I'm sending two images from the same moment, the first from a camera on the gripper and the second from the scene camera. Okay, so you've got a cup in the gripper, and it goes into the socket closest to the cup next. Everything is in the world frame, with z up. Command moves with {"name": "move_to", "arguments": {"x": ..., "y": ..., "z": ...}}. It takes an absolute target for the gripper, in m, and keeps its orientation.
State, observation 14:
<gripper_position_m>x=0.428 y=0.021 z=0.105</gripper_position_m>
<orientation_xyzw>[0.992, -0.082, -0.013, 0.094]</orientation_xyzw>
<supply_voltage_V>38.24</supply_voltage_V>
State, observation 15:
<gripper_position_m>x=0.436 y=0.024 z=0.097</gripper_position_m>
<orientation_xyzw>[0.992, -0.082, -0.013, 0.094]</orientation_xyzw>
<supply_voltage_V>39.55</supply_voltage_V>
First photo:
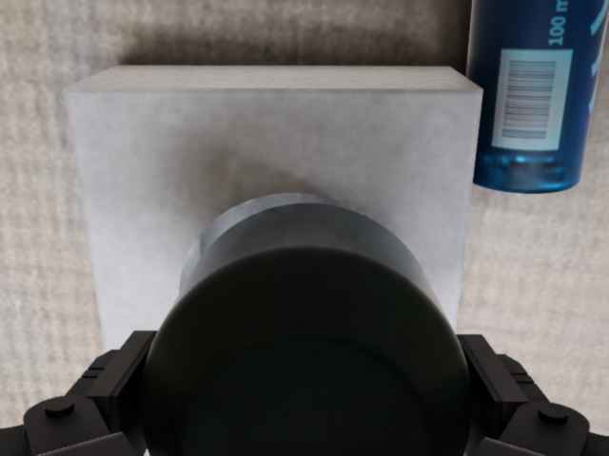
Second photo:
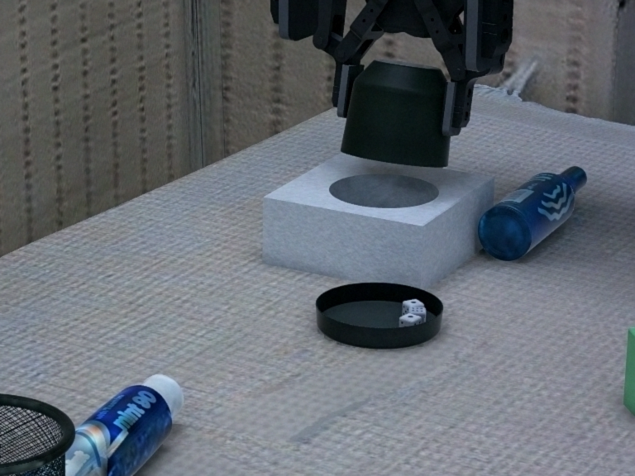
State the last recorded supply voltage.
39.55 V

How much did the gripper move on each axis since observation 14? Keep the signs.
x=0.008 y=0.003 z=-0.008

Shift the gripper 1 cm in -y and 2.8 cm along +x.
{"name": "move_to", "arguments": {"x": 0.464, "y": 0.014, "z": 0.097}}
